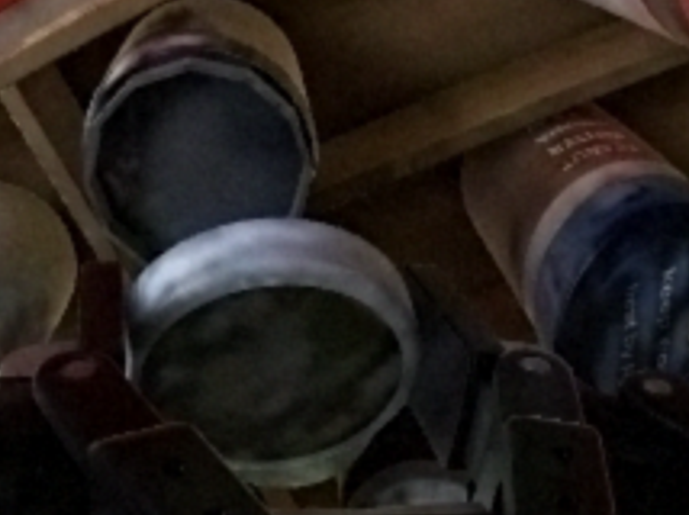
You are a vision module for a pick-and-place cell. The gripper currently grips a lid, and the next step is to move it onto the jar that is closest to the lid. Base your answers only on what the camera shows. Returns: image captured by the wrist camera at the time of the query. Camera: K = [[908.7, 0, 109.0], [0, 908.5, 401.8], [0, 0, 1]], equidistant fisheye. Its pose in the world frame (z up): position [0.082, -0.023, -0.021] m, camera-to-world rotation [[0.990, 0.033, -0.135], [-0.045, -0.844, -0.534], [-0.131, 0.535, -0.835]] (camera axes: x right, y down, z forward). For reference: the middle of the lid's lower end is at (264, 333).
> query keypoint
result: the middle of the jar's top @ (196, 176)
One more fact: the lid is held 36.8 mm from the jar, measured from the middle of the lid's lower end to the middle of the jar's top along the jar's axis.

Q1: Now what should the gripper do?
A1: Swing the lid's tail end 6° left and 18° to the near side, pivoting on its leading end. Move the lid 14.5 mm left and 17.0 mm to the near side. Then slide it straight on.
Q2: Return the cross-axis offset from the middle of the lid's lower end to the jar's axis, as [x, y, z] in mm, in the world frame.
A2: [-14.1, 17.3, 0.0]
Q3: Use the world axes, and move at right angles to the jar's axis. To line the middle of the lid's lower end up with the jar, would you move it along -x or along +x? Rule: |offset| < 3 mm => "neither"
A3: -x
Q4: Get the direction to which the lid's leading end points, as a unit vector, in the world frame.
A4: [-0.10, 0.31, -0.95]
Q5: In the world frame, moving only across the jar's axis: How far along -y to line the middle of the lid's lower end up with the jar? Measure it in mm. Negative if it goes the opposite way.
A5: -17.3
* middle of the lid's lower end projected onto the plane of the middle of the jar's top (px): (261, 253)
